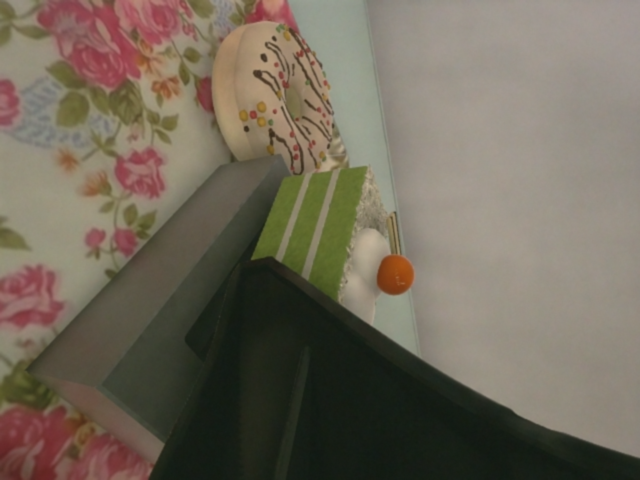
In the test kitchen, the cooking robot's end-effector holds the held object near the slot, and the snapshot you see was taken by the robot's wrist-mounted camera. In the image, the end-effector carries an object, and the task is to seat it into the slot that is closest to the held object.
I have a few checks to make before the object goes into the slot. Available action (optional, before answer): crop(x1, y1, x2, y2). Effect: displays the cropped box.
crop(60, 90, 450, 480)
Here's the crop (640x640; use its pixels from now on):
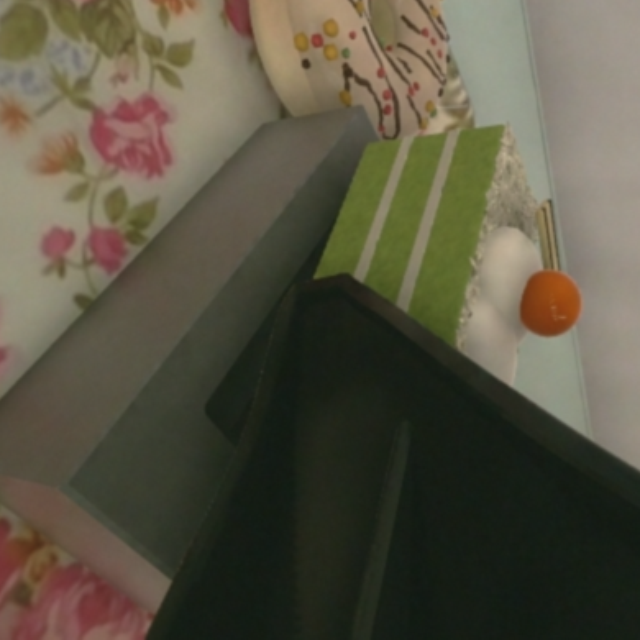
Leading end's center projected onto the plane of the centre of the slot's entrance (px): [321, 298]

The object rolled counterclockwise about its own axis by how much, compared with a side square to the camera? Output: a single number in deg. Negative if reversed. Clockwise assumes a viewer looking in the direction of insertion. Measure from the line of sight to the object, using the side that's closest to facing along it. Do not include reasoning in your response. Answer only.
-35
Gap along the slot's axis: 8.1 mm
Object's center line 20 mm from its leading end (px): [442, 297]

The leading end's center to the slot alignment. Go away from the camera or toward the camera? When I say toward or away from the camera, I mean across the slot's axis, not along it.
Away

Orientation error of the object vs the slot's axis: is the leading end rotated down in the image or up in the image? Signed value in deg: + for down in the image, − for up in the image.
0
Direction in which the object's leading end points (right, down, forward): [-0.91, 0.04, 0.41]
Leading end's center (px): [352, 298]

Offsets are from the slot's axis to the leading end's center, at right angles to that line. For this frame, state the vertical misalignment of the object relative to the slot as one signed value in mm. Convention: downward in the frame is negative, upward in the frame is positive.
+6.1 mm

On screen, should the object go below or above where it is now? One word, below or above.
below
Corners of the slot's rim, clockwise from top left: [364, 176], [414, 274], [290, 509], [200, 410]

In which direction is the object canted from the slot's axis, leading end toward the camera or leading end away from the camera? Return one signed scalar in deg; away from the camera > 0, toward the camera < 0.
-6

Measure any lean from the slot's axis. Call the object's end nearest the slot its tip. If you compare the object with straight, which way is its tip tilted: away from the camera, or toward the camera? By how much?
Toward the camera, 6 degrees
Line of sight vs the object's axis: 59 degrees
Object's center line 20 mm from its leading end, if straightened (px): [437, 297]
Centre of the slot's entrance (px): [330, 327]

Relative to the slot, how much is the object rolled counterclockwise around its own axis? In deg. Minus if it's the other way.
+10

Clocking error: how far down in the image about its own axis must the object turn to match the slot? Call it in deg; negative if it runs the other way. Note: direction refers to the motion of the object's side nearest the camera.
-10
